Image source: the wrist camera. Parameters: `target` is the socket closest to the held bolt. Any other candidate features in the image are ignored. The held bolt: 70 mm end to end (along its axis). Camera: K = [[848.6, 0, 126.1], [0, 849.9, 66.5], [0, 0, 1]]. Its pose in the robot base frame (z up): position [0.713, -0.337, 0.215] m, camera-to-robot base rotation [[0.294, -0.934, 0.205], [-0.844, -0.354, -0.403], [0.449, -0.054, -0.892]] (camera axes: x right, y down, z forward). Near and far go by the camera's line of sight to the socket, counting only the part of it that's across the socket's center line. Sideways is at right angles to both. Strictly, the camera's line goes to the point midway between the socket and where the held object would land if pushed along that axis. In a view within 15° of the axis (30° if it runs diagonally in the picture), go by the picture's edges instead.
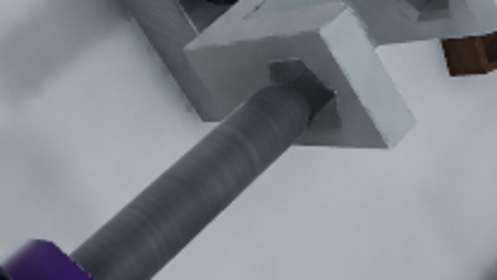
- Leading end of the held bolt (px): (292, 101)
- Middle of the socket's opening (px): (303, 93)
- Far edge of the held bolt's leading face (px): (281, 111)
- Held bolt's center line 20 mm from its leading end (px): (189, 195)
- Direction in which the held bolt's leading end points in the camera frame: [0.70, -0.53, 0.48]
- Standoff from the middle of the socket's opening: 1.9 mm
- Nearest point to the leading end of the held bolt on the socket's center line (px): (294, 102)
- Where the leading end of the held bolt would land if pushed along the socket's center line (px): (301, 92)
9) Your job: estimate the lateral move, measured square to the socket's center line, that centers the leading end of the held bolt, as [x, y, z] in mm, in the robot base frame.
[-0.1, -0.2, 0.2]
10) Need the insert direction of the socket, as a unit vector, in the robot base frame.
[0.84, -0.55, 0.00]
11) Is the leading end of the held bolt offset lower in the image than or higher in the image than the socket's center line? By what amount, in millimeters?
0.3 mm higher
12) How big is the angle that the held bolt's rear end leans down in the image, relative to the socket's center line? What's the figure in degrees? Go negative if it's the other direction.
-1
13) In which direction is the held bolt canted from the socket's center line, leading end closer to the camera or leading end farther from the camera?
Farther
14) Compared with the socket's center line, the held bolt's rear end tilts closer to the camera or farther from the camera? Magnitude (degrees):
6 deg closer
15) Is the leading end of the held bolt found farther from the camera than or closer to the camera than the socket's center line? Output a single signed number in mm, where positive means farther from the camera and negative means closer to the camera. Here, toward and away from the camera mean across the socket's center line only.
+0.1
